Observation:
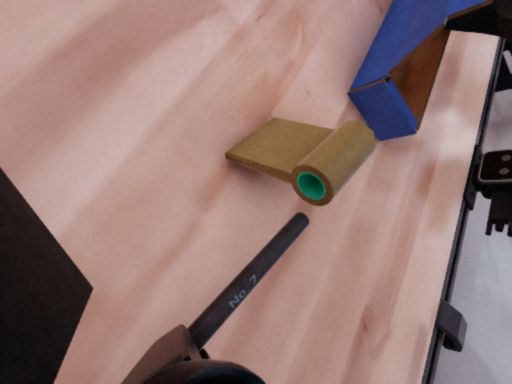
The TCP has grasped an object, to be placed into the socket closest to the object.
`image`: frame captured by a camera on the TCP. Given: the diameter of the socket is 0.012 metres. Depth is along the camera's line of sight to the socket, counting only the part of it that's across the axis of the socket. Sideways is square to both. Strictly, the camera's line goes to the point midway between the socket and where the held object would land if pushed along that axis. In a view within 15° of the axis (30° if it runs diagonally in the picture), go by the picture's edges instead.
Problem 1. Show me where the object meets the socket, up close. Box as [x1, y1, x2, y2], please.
[230, 140, 360, 270]
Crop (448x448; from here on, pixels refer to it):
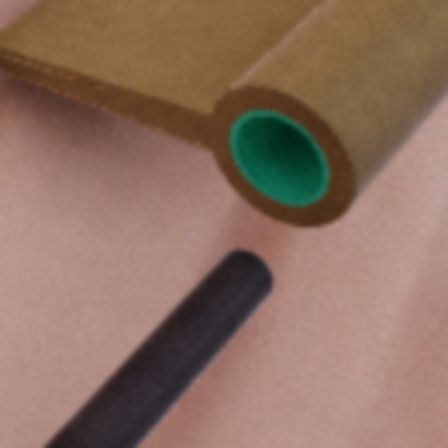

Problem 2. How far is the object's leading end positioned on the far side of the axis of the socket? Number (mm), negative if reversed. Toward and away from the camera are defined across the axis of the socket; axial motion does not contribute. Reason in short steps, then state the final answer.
Leading end at (257, 263), socket at (278, 159)
Gap along the axis ≈ 8.1 mm
Pushed straight in, it lands at (292, 224)
Its miss has a component of 39.5 px away from the camera
Scale that way ≈ 5.43 px/mm
Offset = 39.5 / 5.43 = 7.3 mm
So: 7.3

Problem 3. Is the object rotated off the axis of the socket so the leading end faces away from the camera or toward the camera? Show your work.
Leading end at (257, 263)
20 mm back along its center line: (155, 375)
If it were straight, that would be at (160, 370)
The difference has a component of 7.3 px away from the camera
At about 4.61 px/mm, that's 7.3 / 4.61 = 1.6 mm
Its back end leans asin(1.6 / 20) = 5° that way, so its leading end points toward the camera
So: Toward
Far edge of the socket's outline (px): (257, 183)
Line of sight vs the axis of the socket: 48 degrees
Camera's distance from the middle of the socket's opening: 14.5 cm
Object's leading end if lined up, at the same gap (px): (241, 197)
